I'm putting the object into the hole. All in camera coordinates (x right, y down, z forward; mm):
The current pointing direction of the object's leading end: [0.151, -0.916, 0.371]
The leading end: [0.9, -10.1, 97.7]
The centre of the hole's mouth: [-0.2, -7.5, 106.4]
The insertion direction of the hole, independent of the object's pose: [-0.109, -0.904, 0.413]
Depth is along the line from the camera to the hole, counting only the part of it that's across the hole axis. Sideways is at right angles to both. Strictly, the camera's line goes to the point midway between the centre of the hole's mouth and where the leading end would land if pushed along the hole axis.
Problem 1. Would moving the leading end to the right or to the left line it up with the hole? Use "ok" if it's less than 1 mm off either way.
left
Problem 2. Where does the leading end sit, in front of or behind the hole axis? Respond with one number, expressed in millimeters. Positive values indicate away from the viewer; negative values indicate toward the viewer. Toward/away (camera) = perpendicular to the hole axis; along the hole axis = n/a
-9
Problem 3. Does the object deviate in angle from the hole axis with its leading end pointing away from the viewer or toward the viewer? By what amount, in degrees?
toward, 1.5°
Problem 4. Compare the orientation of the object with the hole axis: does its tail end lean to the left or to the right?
left
